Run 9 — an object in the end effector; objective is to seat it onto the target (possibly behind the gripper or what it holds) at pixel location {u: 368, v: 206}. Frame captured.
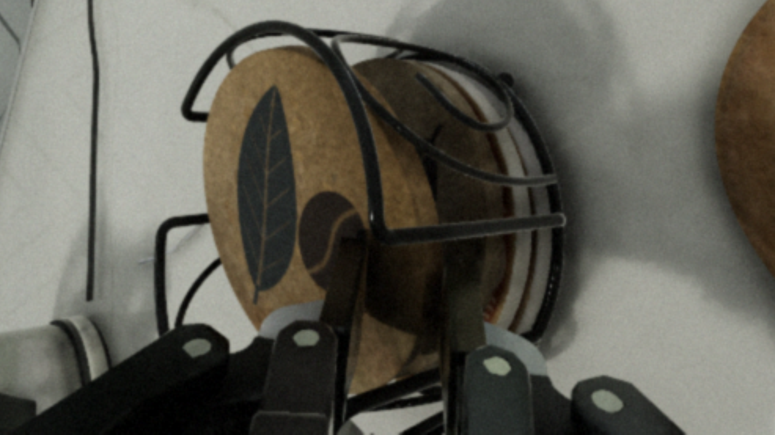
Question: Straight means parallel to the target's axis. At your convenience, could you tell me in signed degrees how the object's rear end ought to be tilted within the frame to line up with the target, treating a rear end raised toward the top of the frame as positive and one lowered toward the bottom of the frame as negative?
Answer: +16°
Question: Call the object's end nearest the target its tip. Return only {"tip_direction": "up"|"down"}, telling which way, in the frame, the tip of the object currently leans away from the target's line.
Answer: {"tip_direction": "up"}
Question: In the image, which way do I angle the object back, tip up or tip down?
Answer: Tip down
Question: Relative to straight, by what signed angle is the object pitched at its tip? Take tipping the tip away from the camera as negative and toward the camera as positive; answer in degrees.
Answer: -2°
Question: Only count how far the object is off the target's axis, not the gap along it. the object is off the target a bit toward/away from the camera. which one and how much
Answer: toward, 4.3 mm
